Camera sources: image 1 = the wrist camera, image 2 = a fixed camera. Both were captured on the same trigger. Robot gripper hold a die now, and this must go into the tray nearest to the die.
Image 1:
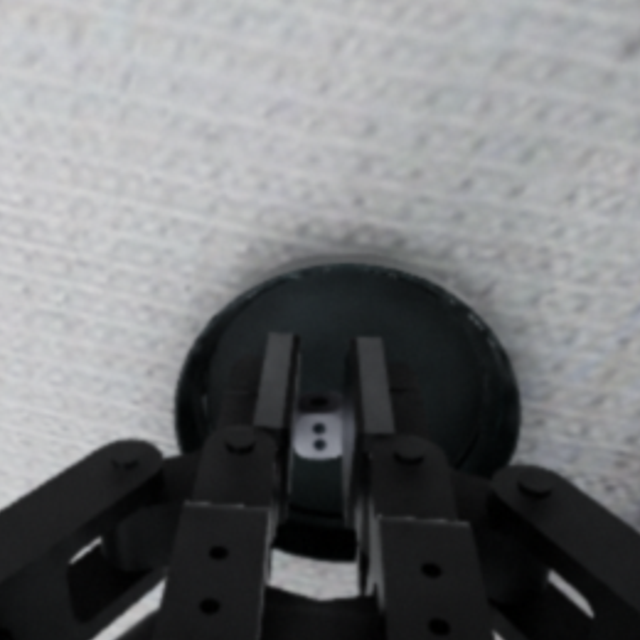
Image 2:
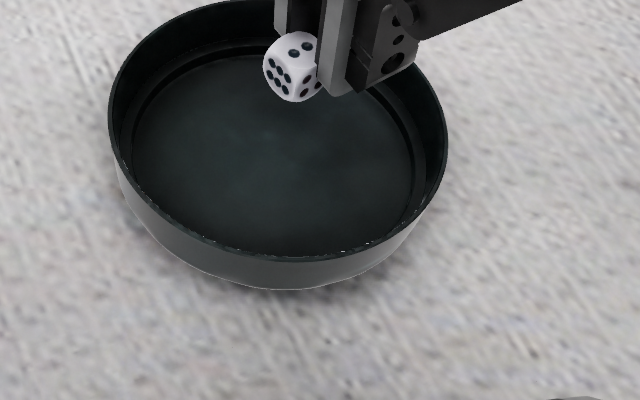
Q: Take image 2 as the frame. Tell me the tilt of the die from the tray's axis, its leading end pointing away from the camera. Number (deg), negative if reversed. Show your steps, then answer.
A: Leading end at (293,82)
10 mm back along its center line: (299,54)
If it were straight, that would be at (299,53)
The difference has a component of 0.4 px toward the camera
At about 3.1 px/mm, that's 0.4 / 3.1 = 0.1 mm
Its rear end leans asin(0.1 / 10) = 1° that way, so its leading end points away from the camera
So: +1
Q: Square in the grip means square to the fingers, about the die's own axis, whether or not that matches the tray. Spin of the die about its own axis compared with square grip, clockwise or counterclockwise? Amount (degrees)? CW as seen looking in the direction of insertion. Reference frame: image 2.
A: counterclockwise, 6 degrees
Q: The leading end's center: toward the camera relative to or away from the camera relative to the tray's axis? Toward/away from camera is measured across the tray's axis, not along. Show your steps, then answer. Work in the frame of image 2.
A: Image 2: leading end at (293,82), tray at (282,116)
Image 1: leading end at (320,412), tray at (340,429)
Let g be the gap along the axis, d the offset away from image 2's camera, and s the offset to the right in image 2
s ≈ 1.2 mm
In image 2 it looks 8.3 mm out along the axis: 0.66 g + 0.75 d = 8.3
In image 1 it looks -3.9 mm out along the axis: 0.49 g - 0.63 d - 0.6 s = -3.9
Solving: g = 3.6 mm, d = 7.9 mm
So: away
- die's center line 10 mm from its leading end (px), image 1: (319,433)
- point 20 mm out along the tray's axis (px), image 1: (339,474)
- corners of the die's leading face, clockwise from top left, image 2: (260,77), (296,58), (327,88), (291,108)
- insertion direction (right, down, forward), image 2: [-0.15, 0.58, 0.80]
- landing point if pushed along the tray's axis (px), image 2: (291,93)
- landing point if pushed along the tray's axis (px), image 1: (320,405)
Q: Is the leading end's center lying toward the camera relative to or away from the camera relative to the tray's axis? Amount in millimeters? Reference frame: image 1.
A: toward, 6.4 mm
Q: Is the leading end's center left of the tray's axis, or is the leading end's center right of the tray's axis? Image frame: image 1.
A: left
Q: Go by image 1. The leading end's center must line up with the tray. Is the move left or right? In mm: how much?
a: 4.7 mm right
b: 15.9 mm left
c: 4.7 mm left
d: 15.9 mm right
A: a
